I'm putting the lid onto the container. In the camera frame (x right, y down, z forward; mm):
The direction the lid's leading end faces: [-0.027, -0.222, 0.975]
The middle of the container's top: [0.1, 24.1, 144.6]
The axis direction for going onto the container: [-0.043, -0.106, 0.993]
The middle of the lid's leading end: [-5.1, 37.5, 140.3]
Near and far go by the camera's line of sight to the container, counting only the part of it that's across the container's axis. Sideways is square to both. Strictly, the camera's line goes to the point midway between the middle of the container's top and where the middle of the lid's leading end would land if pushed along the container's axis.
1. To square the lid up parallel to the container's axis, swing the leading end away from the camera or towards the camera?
away

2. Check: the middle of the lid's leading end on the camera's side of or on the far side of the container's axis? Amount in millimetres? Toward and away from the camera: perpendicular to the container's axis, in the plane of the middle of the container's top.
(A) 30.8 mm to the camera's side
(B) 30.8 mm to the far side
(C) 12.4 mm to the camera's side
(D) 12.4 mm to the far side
D

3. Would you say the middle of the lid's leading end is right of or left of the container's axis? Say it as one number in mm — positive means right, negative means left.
-6.3

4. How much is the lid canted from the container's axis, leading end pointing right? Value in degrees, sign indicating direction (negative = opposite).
1
